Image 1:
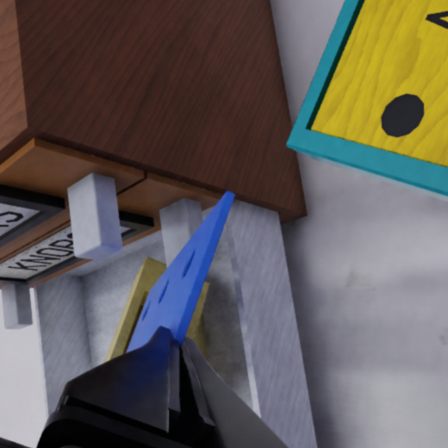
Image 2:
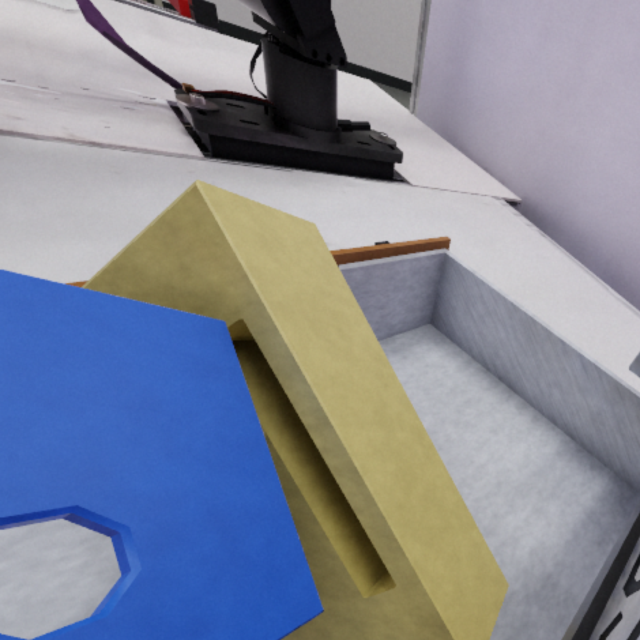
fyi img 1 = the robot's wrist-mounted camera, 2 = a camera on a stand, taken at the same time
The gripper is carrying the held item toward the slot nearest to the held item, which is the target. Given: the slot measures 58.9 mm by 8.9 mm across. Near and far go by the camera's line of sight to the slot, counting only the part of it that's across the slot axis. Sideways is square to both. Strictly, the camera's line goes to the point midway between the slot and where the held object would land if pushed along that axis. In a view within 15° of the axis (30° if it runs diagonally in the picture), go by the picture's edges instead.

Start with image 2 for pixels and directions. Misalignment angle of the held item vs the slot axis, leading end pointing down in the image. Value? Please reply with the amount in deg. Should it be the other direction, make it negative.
13.1
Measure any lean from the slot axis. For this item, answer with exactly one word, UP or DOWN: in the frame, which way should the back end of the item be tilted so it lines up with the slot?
DOWN
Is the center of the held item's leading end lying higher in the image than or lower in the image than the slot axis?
Higher
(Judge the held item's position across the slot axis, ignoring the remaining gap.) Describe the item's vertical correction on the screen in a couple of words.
Move it down
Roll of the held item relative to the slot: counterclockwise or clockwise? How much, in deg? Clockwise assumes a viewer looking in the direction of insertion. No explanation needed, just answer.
Counterclockwise, 0.1°
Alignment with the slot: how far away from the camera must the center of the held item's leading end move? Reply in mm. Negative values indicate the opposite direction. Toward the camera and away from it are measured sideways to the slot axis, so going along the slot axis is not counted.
2
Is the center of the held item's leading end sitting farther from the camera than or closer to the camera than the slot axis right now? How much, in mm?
Closer, 2 mm
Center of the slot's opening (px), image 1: [137, 335]
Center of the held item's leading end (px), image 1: [135, 334]
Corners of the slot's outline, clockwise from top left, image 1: [144, 290], [158, 296], [128, 383], [114, 377]
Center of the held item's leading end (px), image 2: [267, 461]
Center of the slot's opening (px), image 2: [306, 466]
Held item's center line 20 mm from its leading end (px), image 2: [106, 483]
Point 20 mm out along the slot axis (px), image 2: [199, 516]
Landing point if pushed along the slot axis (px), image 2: [305, 447]
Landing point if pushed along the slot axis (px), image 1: [132, 339]
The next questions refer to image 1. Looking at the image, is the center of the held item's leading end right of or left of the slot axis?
Left
